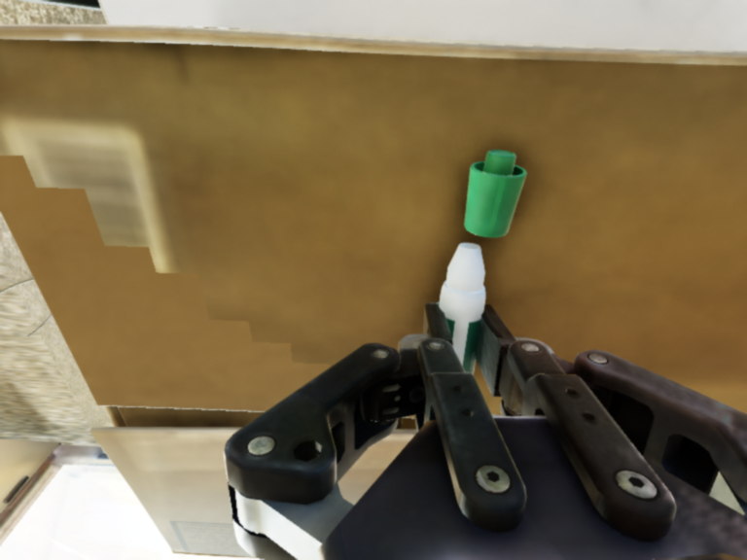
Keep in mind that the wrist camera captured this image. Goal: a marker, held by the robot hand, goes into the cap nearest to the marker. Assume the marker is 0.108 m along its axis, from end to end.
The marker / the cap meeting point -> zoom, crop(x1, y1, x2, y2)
crop(400, 200, 560, 360)
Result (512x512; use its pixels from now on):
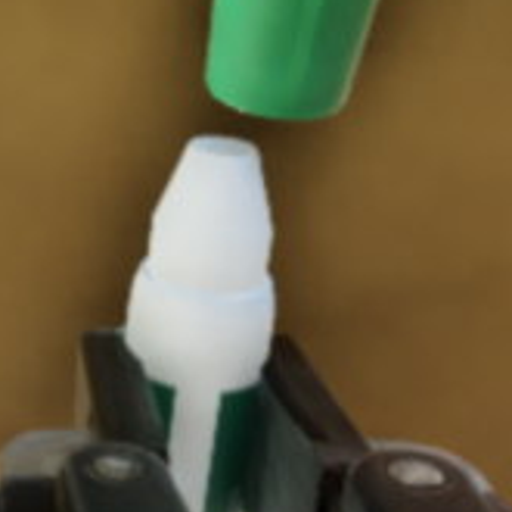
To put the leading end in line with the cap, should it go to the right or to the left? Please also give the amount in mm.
4.6 mm right
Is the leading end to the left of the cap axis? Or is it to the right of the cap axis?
left
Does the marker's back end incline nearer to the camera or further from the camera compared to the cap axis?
nearer
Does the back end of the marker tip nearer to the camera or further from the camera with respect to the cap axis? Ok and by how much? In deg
9° nearer
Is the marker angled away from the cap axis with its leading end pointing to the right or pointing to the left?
left
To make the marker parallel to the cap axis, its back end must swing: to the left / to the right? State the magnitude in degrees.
3° left
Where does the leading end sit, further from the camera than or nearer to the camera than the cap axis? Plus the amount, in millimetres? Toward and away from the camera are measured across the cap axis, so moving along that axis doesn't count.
4.0 mm nearer
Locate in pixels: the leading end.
(222, 146)
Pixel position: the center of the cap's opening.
(274, 91)
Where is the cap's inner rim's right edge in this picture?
(337, 101)
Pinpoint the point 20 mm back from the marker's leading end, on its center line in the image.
(201, 299)
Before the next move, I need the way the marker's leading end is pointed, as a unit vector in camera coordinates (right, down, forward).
[0.04, -0.93, -0.38]
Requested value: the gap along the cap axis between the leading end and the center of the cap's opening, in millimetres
6.3
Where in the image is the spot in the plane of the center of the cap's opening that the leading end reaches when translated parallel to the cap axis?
(232, 97)
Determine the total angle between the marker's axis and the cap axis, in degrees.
9
